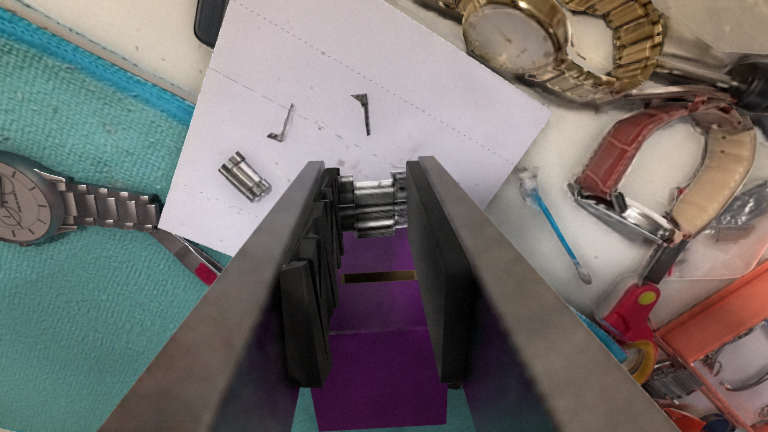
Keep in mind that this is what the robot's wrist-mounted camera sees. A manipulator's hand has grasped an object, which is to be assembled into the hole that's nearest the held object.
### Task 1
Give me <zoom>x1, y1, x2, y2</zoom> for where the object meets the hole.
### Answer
<zoom>280, 170, 460, 350</zoom>
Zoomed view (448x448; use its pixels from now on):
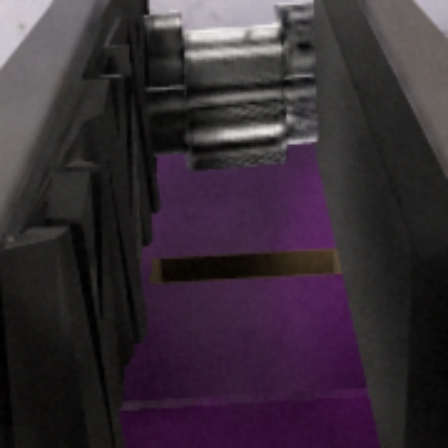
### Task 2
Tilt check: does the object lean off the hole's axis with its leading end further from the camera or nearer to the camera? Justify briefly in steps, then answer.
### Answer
If it were straight, the object would be seen about 62° from end-on
It's seen about 74° from end-on
Its rear end leans 74 - 62 = 12° further from the camera, so its leading end points nearer to the camera
Answer: Nearer
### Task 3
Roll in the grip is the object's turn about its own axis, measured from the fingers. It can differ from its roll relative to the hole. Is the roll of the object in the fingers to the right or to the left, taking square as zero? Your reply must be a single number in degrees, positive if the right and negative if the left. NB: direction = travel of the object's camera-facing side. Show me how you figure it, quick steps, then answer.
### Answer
Across its leading end, its midline runs from [189, 171] to [284, 160]
Square in the fingers, that would run from [188, 168] to [286, 163]
So it's rolled about 15° to the right
Answer: 15
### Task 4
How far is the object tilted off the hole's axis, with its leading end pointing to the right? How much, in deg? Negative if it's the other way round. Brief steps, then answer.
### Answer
Leading end at [237, 166]
10 mm back along its center line: [233, 66]
If it were straight, that would be at [231, 72]
The difference has a component of 2.5 px to the right
At about 10.47 px/mm, that's 2.5 / 10.47 = 0.2 mm
Its rear end leans asin(0.2 / 10) = 1° that way, so its leading end points to the left
Answer: -1
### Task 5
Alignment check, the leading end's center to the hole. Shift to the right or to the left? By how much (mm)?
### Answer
0.3 mm right
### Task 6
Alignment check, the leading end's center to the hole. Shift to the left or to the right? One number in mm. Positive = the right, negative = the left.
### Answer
0.3
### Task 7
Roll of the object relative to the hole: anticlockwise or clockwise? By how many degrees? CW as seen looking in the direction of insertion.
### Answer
16° anticlockwise
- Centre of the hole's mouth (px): [247, 265]
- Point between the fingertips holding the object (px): [231, 72]
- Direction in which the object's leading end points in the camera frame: [0.03, 0.98, 0.22]
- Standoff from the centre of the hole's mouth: 12.1 mm
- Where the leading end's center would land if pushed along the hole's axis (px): [244, 267]
